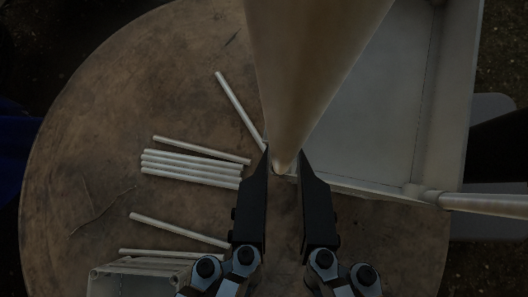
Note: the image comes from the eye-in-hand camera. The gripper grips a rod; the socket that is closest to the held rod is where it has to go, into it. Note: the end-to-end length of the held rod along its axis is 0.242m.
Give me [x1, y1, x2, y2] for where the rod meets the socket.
[220, 130, 320, 230]
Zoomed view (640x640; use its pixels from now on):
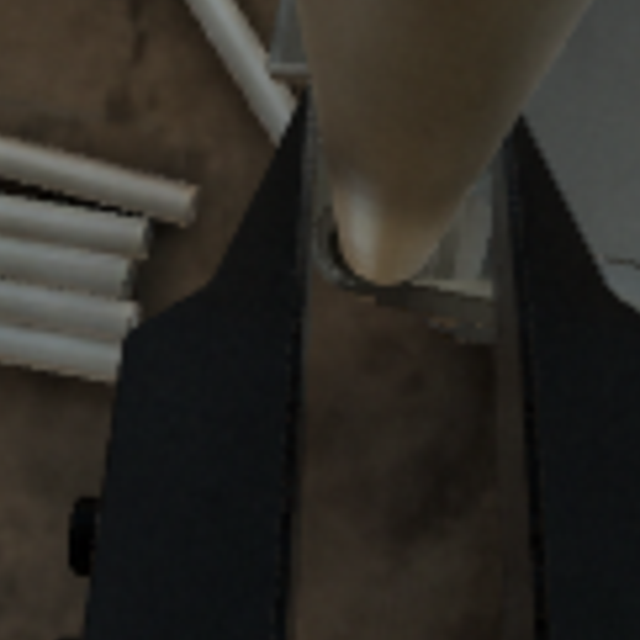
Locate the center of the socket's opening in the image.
(366, 235)
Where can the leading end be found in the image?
(386, 236)
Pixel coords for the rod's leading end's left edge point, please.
(339, 236)
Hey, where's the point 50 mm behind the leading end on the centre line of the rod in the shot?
(392, 206)
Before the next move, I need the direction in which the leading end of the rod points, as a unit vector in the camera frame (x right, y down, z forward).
[0.05, 0.14, 0.99]
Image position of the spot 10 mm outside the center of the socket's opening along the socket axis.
(359, 229)
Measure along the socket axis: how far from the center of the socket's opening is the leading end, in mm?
Hard to tell when looking along the axis: about 0 to 19 mm. A side view would help.
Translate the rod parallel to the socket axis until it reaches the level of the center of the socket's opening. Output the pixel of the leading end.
(387, 237)
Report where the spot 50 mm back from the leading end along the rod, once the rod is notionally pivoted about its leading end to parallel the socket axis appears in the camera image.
(351, 204)
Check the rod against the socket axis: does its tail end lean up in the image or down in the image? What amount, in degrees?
0°
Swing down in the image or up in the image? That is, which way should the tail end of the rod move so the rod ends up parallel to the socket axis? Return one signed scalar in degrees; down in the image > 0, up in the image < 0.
0
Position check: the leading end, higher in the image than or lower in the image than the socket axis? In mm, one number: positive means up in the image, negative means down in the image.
0
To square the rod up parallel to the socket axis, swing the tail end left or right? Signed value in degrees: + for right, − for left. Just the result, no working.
-6
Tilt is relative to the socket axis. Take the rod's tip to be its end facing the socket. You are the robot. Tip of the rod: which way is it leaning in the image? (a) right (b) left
b
